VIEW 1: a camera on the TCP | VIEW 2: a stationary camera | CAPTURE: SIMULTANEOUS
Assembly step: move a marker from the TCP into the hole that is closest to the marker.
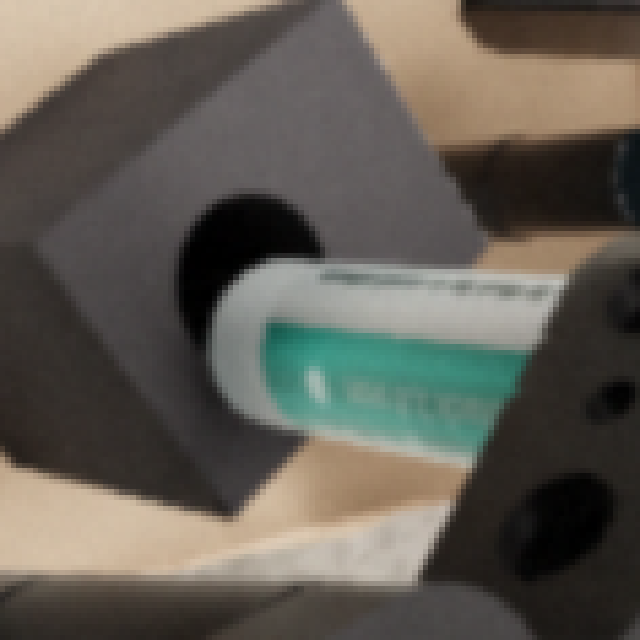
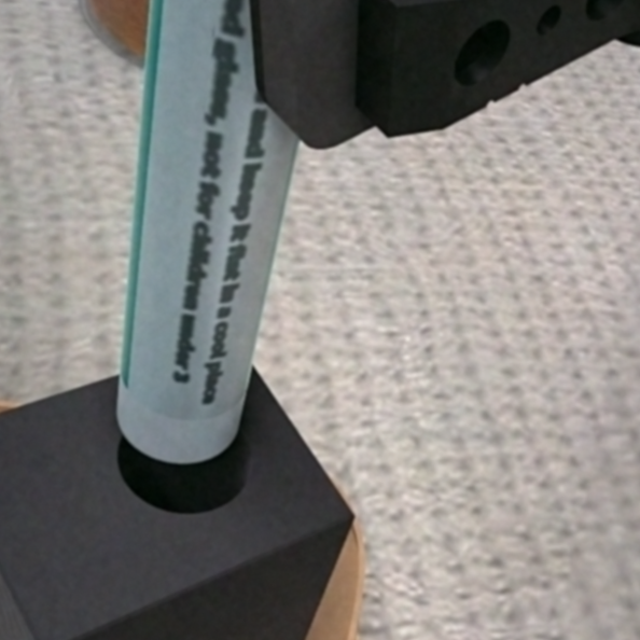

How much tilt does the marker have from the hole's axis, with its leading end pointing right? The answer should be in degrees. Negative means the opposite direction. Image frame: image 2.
-1
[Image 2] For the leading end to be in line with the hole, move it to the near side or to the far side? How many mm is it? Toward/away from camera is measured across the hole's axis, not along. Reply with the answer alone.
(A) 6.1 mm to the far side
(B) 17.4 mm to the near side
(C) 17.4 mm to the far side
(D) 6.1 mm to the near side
D
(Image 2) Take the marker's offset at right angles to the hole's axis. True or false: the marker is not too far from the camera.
False
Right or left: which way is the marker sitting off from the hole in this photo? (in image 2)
left
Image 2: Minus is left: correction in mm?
1.7 mm
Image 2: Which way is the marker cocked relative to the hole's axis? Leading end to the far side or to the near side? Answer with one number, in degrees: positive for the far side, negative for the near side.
-3
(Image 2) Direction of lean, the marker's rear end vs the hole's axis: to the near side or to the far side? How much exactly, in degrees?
far side, 3 degrees
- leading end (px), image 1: (278, 342)
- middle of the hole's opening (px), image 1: (254, 283)
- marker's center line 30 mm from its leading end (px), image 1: (476, 368)
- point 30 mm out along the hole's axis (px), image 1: (453, 281)
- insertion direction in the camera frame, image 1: [-0.66, 0.08, 0.74]
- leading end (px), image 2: (178, 417)
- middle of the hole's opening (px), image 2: (185, 457)
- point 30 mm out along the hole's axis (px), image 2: (205, 312)
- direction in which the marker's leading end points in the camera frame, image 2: [-0.28, 0.59, 0.76]
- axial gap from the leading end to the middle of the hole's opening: 0.8 mm
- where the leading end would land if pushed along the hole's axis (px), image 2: (178, 420)
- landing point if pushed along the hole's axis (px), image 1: (273, 342)
